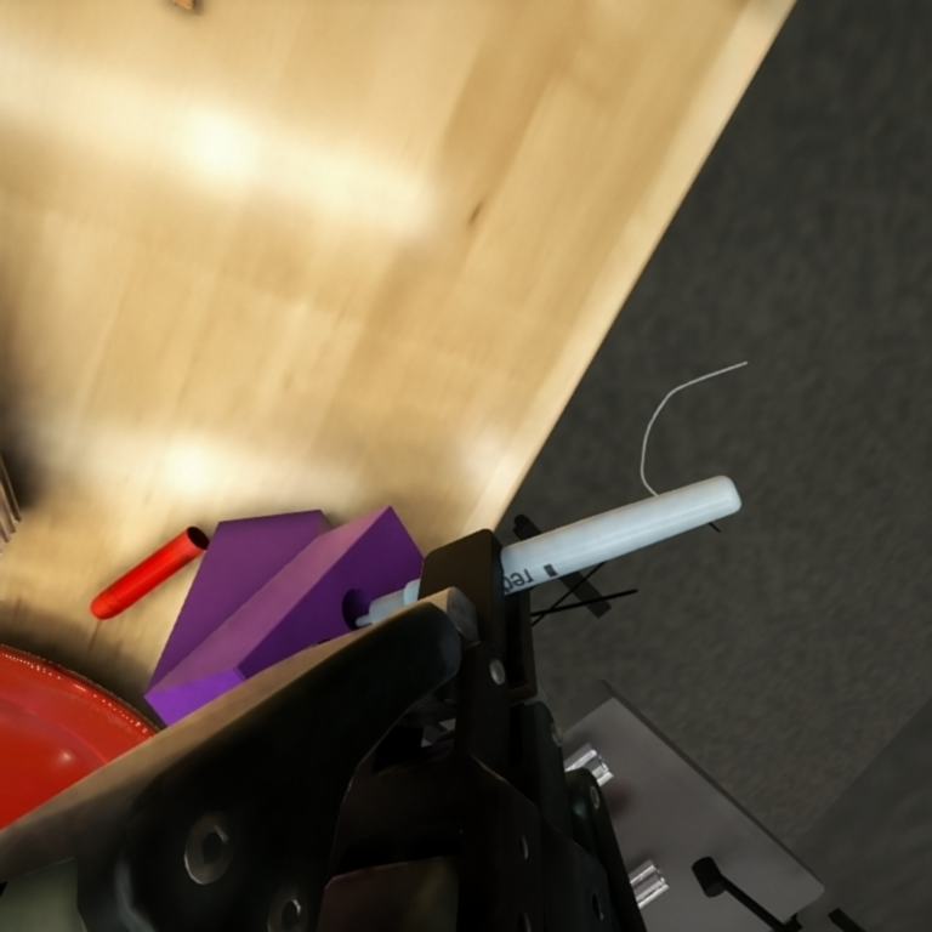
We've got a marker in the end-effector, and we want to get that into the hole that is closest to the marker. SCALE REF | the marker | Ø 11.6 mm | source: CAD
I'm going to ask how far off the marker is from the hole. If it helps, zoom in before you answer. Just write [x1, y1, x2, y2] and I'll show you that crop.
[300, 550, 430, 680]
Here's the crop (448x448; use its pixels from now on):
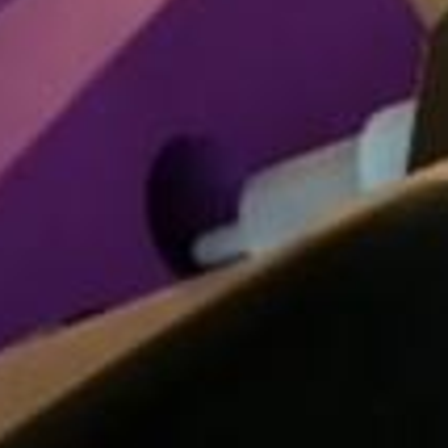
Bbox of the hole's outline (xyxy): [145, 132, 259, 290]
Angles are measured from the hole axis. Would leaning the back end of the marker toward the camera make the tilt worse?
No
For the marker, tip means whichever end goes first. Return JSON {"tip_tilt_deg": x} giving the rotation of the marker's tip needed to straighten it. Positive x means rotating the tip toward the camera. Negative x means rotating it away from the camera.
{"tip_tilt_deg": -4}
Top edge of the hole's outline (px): (184, 132)
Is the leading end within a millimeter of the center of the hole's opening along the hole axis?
Yes
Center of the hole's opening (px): (204, 210)
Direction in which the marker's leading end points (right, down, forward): [-0.83, 0.38, 0.40]
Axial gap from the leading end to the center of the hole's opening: 0 mm
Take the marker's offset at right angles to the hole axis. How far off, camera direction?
2 mm too close to the camera.
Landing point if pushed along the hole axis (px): (195, 253)
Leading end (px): (197, 253)
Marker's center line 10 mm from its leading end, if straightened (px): (282, 226)
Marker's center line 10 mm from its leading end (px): (285, 222)
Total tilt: 4°
